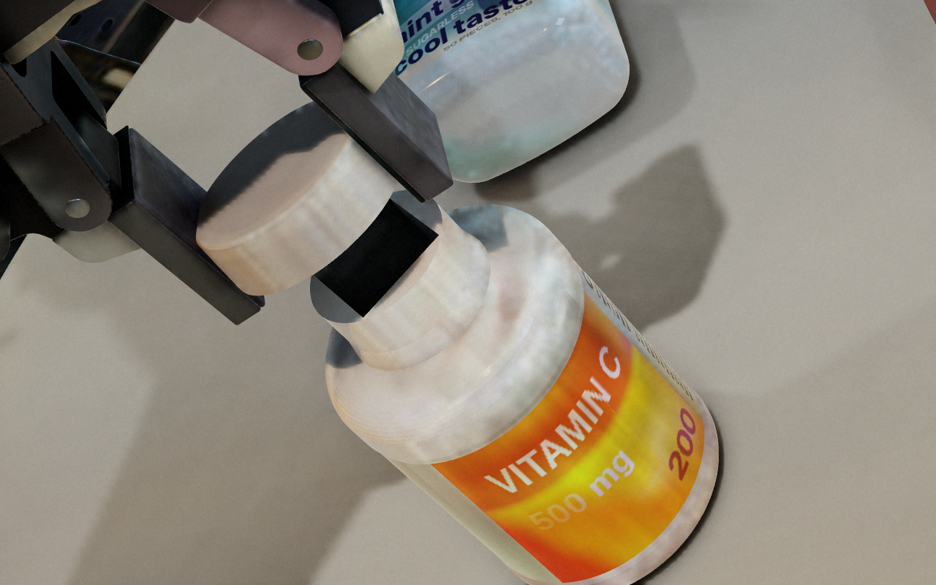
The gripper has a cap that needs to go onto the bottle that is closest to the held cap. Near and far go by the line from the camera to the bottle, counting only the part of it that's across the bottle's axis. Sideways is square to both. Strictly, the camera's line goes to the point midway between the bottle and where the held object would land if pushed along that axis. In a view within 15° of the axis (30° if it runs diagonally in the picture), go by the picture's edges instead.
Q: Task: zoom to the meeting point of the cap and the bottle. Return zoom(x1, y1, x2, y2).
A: zoom(200, 80, 570, 450)
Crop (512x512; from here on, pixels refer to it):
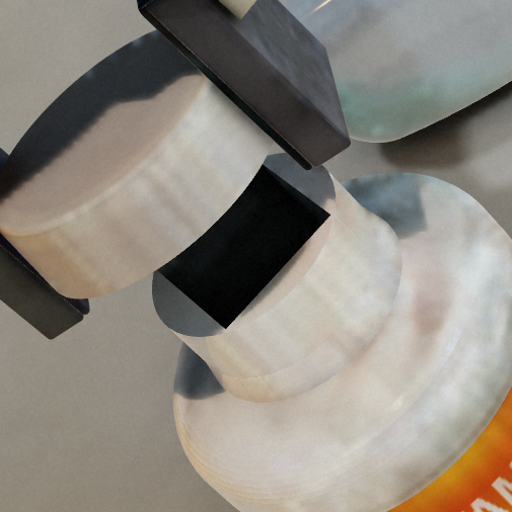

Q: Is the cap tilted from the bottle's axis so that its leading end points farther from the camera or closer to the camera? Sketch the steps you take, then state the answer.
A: If it were straight, the cap would be seen about 56° from end-on
It's seen about 67° from end-on
Its rear end leans 67 - 56 = 11° farther from the camera, so its leading end points closer to the camera
Final answer: closer

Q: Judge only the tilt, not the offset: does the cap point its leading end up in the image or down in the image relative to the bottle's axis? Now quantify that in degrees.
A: 3 deg down

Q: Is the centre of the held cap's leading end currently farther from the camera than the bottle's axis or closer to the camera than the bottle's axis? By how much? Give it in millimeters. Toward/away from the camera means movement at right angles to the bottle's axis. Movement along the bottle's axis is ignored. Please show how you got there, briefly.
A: Leading end at (162,190), bottle at (242,243)
Gap along the axis ≈ 15.3 mm
Pushed straight on, it lands at (228,254)
Its miss has a component of 1.8 px farther from the camera
Scale that way ≈ 4.29 px/mm
Offset = 1.8 / 4.29 = 0.4 mm
Final answer: 0.4 mm farther

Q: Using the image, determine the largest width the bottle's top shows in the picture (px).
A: 224

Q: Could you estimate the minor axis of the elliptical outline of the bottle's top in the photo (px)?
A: 131

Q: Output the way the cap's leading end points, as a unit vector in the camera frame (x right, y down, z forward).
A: [0.58, 0.67, 0.46]
